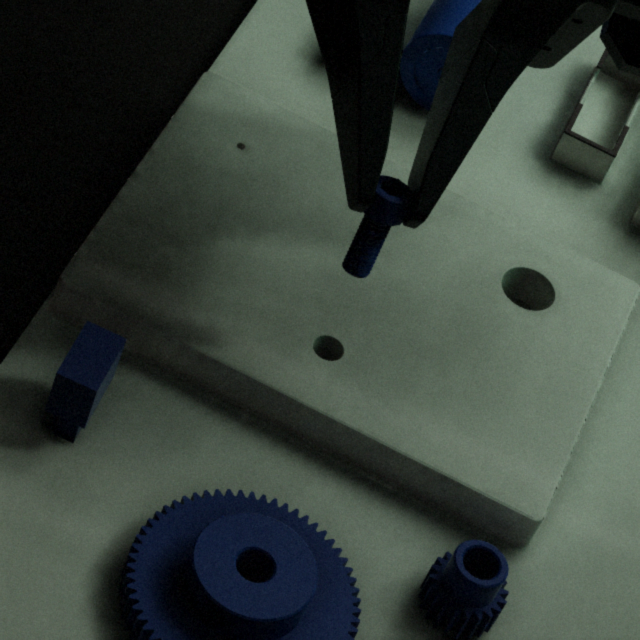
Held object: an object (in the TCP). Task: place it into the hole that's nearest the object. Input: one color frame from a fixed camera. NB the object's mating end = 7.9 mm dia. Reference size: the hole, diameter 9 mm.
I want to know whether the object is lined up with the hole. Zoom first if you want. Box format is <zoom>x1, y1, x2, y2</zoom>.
<zoom>230, 170, 530, 470</zoom>
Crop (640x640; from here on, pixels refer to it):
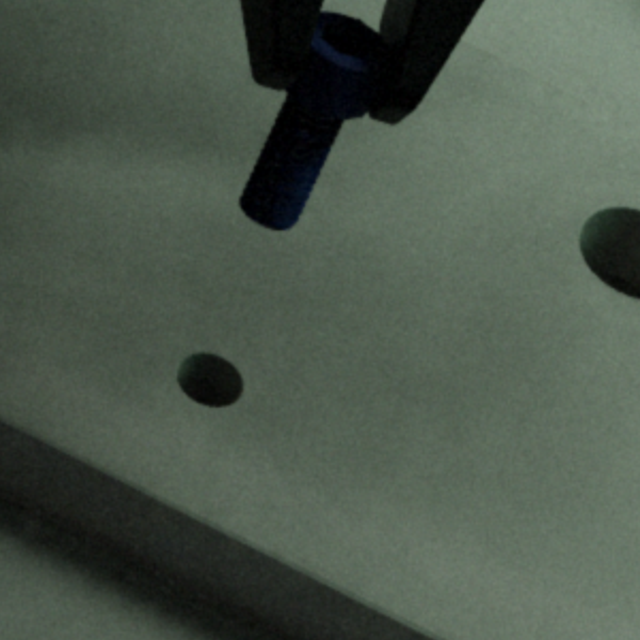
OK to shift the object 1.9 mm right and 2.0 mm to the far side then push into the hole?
Not yet. Swing the object's back end 13° to the near side, pivoting on its lower end. Then make that move, and slide it straight in.
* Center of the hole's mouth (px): [209, 379]
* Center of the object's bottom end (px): [267, 212]
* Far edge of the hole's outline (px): [219, 356]
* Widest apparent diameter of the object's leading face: 63 px
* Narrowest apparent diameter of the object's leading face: 33 px
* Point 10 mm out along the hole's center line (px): [230, 331]
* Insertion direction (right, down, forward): [-0.27, 0.63, 0.72]
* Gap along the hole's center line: 34.9 mm
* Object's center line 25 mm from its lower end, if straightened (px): [325, 81]
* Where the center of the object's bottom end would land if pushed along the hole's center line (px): [192, 383]
